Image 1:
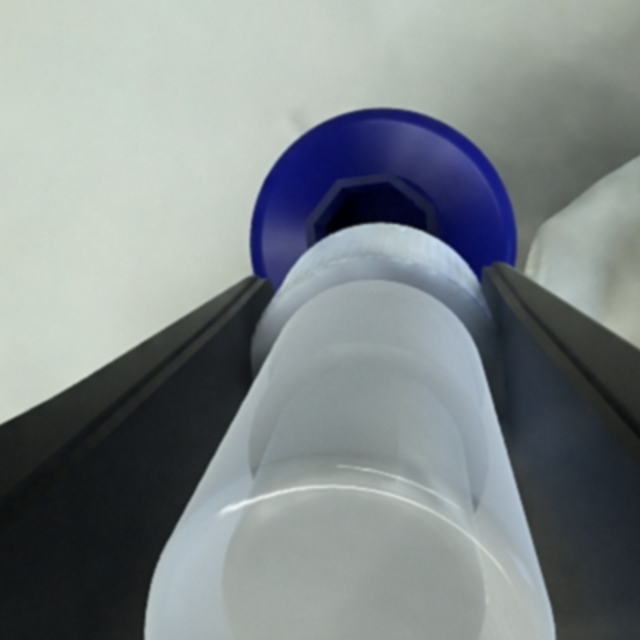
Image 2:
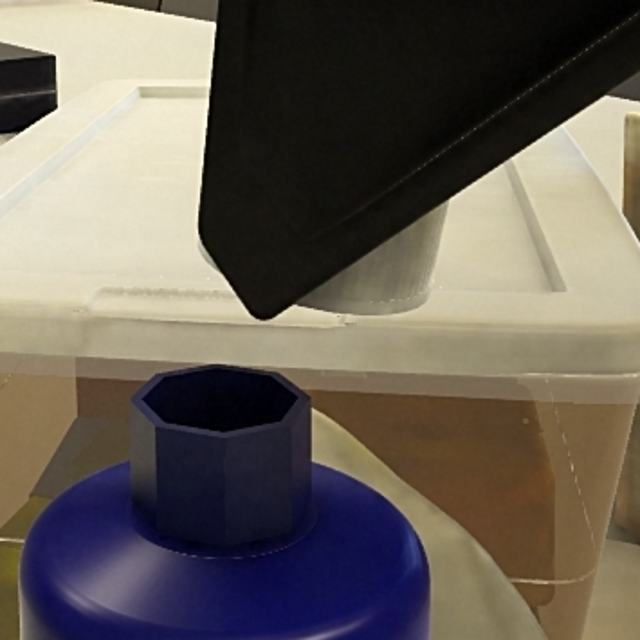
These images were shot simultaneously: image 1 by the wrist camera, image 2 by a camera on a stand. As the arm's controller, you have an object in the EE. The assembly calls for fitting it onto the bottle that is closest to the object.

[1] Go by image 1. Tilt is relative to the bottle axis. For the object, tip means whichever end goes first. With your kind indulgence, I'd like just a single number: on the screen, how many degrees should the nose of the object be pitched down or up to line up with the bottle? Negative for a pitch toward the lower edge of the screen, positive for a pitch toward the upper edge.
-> -11°
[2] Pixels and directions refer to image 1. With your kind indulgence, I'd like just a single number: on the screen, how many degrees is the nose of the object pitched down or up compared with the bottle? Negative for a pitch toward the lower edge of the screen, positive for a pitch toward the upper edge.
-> +11°
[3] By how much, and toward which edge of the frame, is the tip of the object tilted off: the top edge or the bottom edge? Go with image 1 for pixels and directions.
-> 11° toward the top edge
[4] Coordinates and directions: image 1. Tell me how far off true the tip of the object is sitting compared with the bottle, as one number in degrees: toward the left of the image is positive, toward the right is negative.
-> 2°
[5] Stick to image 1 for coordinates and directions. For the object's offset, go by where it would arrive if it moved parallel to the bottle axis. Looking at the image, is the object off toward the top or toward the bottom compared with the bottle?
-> It's off toward the bottom of the image.
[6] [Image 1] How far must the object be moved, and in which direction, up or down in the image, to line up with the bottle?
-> 11.2 mm up
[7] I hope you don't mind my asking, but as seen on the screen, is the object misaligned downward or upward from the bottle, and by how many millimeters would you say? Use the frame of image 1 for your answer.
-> Downward, 11.2 mm
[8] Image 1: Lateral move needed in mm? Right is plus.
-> -2.6 mm
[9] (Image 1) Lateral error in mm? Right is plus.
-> 2.6 mm
